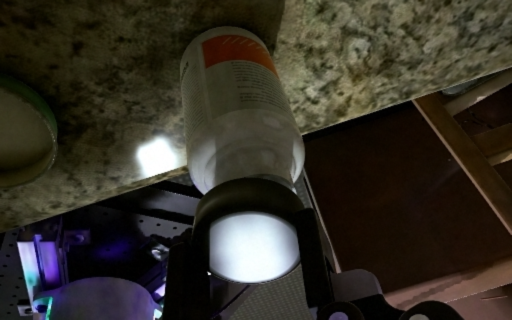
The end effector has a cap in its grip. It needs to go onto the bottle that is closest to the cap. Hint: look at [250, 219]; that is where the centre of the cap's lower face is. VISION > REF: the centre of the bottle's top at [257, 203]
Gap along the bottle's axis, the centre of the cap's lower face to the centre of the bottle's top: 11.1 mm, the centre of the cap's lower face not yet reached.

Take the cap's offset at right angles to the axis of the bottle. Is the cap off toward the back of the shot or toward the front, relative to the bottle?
Toward the front
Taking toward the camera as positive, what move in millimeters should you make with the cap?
-4.7 mm
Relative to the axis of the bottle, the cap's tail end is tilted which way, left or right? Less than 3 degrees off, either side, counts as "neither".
left
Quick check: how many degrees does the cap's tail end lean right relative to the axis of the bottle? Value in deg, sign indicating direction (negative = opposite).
-8.4
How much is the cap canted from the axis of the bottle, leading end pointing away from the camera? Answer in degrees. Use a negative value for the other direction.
+6.6
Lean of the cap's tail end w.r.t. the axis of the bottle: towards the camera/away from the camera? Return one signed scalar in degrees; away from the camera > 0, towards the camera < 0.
-6.6
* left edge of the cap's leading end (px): [196, 225]
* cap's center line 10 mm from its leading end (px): [250, 240]
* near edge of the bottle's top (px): [251, 174]
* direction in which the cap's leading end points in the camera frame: [-0.01, -0.60, 0.80]
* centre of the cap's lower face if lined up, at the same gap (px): [262, 225]
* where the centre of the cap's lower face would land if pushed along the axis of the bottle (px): [246, 197]
